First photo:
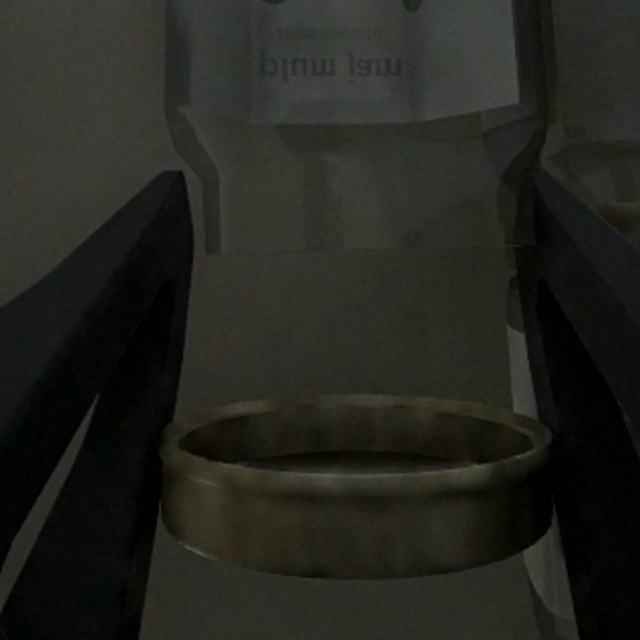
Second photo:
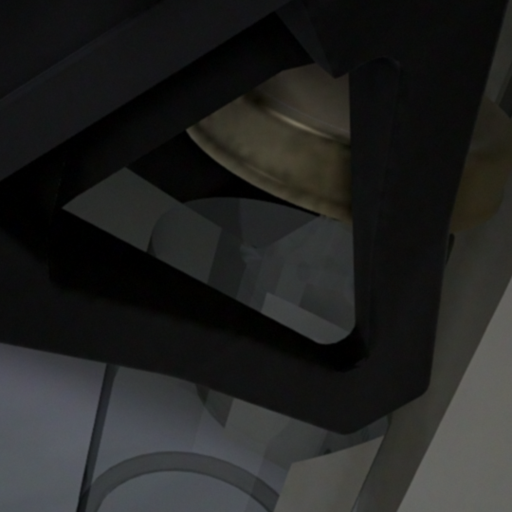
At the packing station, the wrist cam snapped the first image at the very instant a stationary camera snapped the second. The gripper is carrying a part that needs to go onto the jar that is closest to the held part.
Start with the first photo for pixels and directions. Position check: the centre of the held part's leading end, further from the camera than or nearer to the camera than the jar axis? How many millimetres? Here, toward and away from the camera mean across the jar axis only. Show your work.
The first photo: leading end at [354, 425], jar at [368, 250]
The second photo: leading end at [340, 145], jar at [281, 261]
Let g be the gap along the axis, d the offset away from the first photo's camera, and s the offset to the right in the first photo
s ≈ -2.5 mm
In the first photo it looks 21.2 mm out along the axis: 1.0 g = 21.2
In the second photo it looks 3.1 mm across the axis (right is positive): 0.91 d - 0.42 s = 3.1
Solving: g = 21.2 mm, d = 2.3 mm
So: 2.3 mm further
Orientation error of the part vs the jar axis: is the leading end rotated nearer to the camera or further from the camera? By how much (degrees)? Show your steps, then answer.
If it were straight, the part would be seen about 101° from end-on
It's seen about 101° from end-on
Its tail end leans 101 - 101 = 0°
So: 0 degrees
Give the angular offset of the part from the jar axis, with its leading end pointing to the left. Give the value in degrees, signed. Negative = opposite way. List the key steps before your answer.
Leading end at [354, 425]
10 mm back along its center line: [355, 513]
If it were straight, that would be at [357, 513]
The difference has a component of 1.7 px to the left
At about 8.23 px/mm, that's 1.7 / 8.23 = 0.2 mm
Its tail end leans asin(0.2 / 10) = 1° that way, so its leading end points to the right
So: -1
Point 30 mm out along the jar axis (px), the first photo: [377, 507]
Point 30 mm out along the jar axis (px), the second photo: [339, 78]
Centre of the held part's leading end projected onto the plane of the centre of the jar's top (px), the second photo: [298, 270]
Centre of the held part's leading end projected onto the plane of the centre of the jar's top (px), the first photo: [349, 251]
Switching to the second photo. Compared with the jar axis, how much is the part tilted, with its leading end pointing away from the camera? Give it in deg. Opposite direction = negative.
1
